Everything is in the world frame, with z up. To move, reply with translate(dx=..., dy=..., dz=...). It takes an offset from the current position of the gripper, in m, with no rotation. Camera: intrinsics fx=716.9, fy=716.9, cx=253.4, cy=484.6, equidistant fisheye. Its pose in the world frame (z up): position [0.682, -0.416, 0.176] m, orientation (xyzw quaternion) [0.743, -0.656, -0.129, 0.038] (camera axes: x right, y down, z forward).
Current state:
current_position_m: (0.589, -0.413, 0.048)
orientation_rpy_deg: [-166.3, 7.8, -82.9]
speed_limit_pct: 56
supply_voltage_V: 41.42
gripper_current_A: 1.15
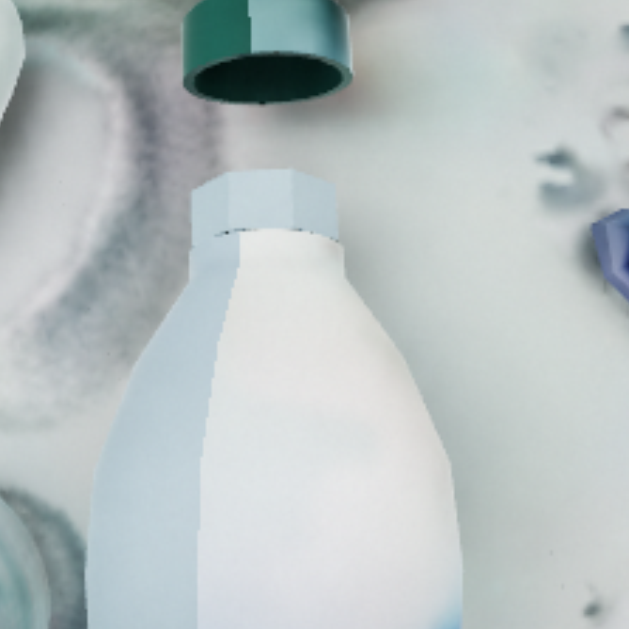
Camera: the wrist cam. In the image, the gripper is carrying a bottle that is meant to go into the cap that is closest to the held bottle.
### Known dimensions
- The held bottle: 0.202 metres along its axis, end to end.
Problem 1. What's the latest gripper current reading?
1.15 A
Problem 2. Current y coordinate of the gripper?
-0.413 m
